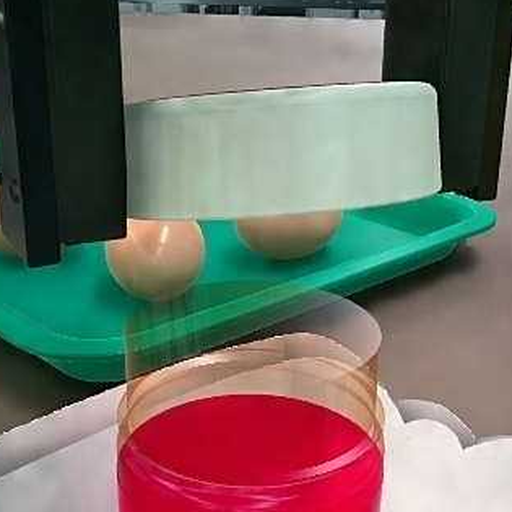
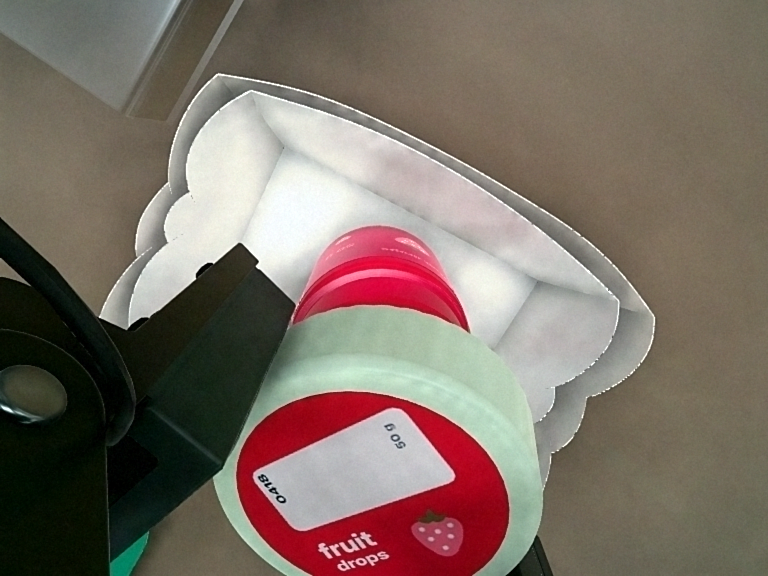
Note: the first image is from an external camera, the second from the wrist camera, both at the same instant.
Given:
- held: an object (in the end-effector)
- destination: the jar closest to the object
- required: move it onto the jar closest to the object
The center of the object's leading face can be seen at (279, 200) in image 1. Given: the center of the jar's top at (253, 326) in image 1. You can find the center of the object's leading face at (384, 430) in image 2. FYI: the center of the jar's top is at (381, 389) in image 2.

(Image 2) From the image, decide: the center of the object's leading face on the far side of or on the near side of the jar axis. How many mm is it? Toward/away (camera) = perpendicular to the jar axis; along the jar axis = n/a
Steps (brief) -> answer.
Image 2: leading end at (384, 430), jar at (381, 389)
Image 1: leading end at (279, 200), jar at (253, 326)
Let g be the gap along the axis, d the offset away from image 2's camera, and s the offset to the right in image 2
s ≈ 0.1 mm
In image 2 it looks 7.8 mm out along the axis: 0.48 g + 0.88 d = 7.8
In image 1 it looks 21.9 mm out along the axis: 0.91 g + 0.09 d - 0.41 s = 21.9
Solving: g = 24.6 mm, d = -4.5 mm
=> 4.5 mm to the near side
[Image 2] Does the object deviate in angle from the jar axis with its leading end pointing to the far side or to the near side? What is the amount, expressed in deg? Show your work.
If it were straight, the object would be seen about 33° from end-on
It's seen about 42° from end-on
Its tail end leans 42 - 33 = 9° to the far side, so its leading end points to the near side
=> 9° to the near side
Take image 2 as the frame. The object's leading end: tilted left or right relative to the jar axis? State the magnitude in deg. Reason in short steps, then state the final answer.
Leading end at (384, 430)
10 mm back along its center line: (376, 469)
If it were straight, that would be at (386, 463)
The difference has a component of 10.5 px left
At about 5.73 px/mm, that's 10.5 / 5.73 = 1.8 mm
Its tail end leans asin(1.8 / 10) = 10° that way, so its leading end points right
=> 10° right
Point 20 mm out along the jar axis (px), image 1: (254, 223)
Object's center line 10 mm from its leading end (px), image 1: (275, 141)
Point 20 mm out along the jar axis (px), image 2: (384, 437)
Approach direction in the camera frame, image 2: [-0.03, -0.30, 0.95]
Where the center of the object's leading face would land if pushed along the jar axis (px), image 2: (381, 372)
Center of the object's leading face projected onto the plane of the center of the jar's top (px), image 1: (276, 329)
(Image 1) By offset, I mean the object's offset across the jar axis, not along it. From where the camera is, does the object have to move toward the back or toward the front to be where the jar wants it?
back
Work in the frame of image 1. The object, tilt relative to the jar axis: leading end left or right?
Right
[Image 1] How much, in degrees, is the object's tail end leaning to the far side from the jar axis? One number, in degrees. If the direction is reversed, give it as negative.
+12
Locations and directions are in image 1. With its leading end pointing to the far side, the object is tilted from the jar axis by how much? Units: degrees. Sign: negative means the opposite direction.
-12
